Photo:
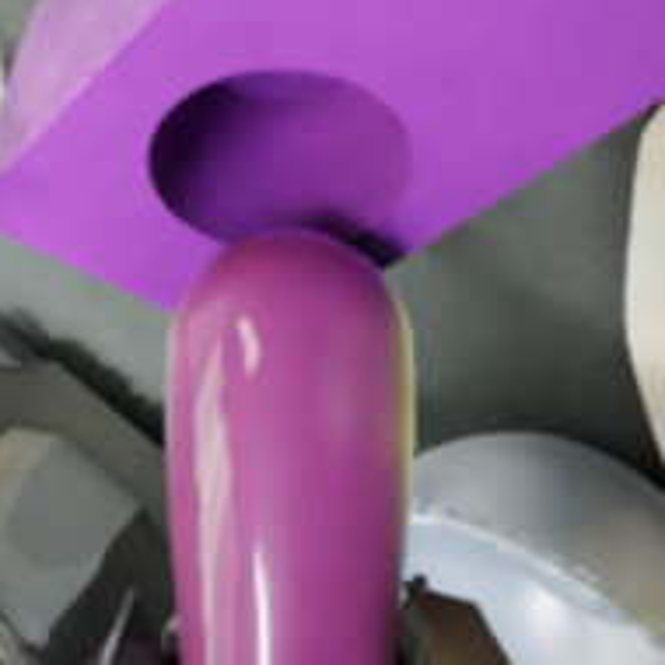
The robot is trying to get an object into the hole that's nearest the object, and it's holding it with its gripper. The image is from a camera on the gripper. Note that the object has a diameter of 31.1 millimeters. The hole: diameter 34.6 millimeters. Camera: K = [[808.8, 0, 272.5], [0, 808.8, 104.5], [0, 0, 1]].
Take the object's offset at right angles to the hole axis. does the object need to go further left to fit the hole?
yes

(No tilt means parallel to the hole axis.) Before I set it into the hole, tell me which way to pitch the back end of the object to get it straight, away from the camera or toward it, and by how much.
Toward the camera by 20°

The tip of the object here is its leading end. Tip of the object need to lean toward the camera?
No

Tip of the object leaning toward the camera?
Yes

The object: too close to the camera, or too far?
Too far

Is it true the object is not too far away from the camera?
No
